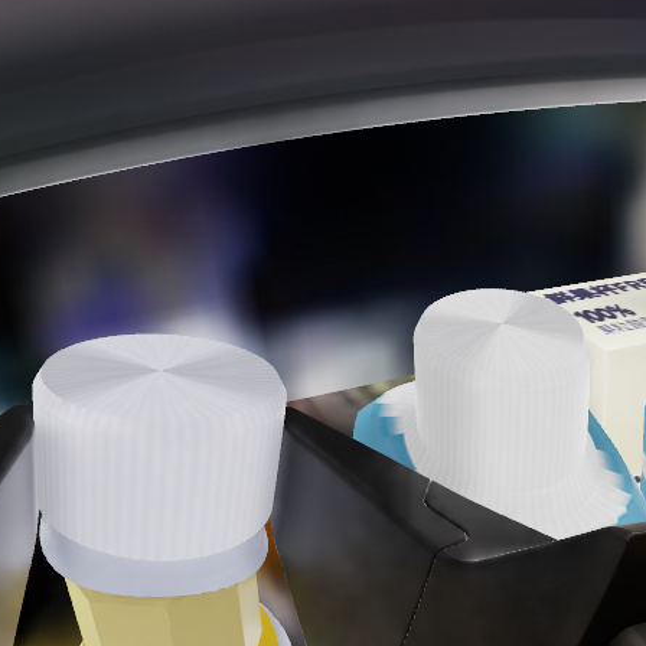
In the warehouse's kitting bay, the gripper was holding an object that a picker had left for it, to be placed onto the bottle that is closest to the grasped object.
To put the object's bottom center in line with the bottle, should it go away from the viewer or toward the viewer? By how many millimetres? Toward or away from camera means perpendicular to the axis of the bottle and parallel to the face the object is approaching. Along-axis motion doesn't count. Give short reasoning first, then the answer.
Bottom at (153, 525), bottle at (155, 548)
Gap along the axis ≈ 4.3 mm
Pushed straight on, it lands at (157, 547)
Its miss has a component of 0.3 px away from the viewer
Scale that way ≈ 3.39 px/mm
Offset = 0.3 / 3.39 = 0.1 mm
=> Toward, 0.1 mm
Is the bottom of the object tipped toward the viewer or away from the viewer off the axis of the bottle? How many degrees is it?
Away, 2°
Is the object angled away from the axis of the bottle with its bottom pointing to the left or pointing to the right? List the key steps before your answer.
Bottom at (153, 525)
20 mm back along its center line: (158, 411)
If it were straight, that would be at (129, 412)
The difference has a component of 29.3 px to the right
At about 6.79 px/mm, that's 29.3 / 6.79 = 4.3 mm
Its tail end leans asin(4.3 / 20) = 12° that way, so its bottom points to the left
=> Left
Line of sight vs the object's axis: 57°
